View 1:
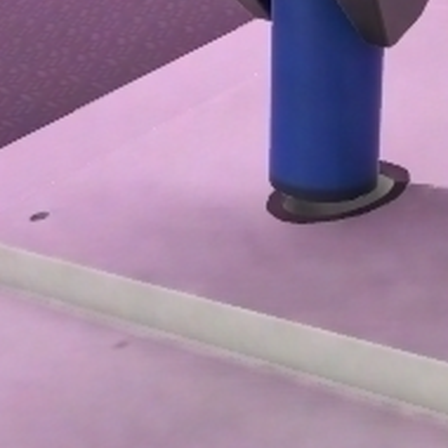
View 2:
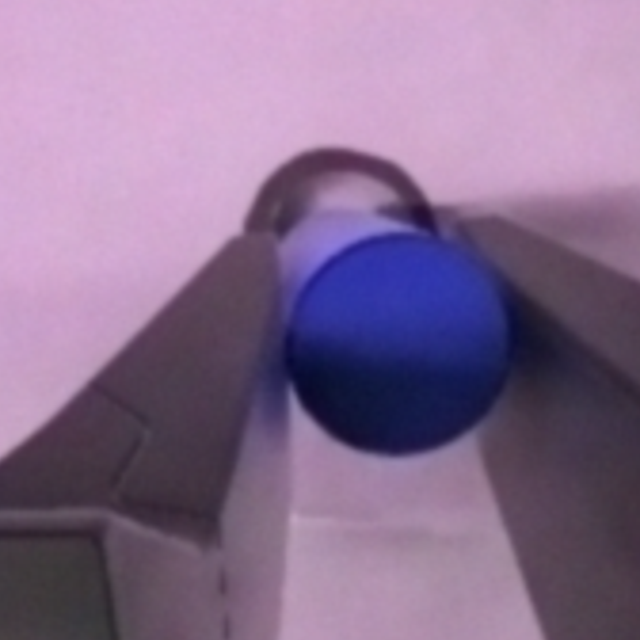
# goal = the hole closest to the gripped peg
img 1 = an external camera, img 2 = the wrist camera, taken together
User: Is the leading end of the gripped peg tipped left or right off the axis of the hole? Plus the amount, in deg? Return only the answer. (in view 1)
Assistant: left, 13°
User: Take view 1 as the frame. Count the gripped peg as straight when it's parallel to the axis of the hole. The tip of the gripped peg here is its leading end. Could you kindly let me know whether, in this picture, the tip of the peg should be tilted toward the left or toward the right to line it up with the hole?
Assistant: The tip should be tilted toward the right.
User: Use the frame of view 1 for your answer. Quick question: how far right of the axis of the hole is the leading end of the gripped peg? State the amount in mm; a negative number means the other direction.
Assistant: -1.8
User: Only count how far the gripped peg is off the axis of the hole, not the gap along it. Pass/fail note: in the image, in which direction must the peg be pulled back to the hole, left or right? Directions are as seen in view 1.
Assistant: Right
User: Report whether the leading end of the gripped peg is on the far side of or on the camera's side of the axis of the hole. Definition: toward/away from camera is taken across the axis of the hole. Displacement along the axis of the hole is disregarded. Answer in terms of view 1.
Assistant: camera's side
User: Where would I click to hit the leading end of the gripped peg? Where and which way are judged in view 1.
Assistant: (323, 183)
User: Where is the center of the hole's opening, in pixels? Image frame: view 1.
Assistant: (337, 190)
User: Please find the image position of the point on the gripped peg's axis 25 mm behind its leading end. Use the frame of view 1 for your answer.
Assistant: (327, 19)
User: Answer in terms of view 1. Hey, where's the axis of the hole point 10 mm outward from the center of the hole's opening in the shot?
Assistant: (323, 129)
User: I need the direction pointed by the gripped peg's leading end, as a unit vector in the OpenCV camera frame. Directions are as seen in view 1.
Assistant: [0.01, 0.93, 0.37]
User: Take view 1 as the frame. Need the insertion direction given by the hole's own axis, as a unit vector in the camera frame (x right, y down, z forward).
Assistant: [0.23, 0.91, 0.35]
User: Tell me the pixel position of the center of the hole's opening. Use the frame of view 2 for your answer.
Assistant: (340, 247)
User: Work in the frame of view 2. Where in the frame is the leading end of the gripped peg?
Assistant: (343, 281)
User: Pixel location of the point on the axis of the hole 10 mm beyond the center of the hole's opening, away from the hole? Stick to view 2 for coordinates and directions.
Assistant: (331, 268)
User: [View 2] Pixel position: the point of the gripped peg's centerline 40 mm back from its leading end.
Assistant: (384, 329)
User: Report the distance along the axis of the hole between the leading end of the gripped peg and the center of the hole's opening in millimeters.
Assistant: 2.8 mm
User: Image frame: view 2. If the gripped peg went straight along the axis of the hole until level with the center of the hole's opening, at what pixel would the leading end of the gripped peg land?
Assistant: (345, 275)
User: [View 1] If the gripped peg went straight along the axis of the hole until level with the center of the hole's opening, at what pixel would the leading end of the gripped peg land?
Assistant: (326, 199)
